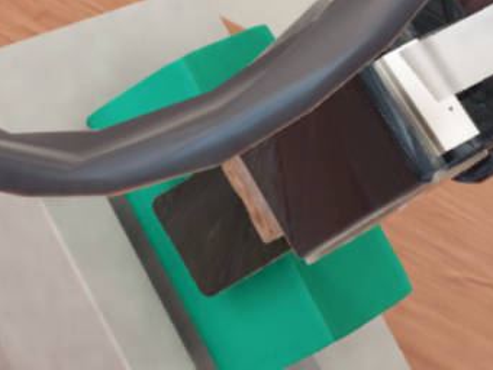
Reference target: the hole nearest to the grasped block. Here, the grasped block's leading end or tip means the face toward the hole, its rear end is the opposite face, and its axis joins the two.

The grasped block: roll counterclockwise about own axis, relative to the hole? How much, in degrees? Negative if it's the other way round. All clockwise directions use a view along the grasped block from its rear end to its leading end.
0.9

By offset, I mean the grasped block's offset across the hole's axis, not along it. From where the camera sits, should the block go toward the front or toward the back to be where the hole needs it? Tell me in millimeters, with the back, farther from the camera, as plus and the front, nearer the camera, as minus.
-2 mm

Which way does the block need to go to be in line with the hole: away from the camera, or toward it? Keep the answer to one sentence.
It needs to go toward the camera.

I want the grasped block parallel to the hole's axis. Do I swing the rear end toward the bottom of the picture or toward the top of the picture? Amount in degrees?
up, 0.1°

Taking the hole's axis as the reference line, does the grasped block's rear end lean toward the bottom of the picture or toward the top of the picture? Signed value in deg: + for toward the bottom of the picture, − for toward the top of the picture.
0.1

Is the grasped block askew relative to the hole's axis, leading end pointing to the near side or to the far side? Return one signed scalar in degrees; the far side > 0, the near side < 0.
1.1

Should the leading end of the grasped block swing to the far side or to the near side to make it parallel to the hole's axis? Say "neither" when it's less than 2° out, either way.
neither

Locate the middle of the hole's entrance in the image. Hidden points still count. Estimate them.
(202, 261)

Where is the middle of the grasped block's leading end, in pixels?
(199, 232)

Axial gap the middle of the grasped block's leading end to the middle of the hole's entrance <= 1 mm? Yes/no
yes

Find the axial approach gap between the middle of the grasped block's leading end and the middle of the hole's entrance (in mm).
1 mm

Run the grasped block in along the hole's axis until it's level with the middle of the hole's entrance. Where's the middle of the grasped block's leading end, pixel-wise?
(196, 234)
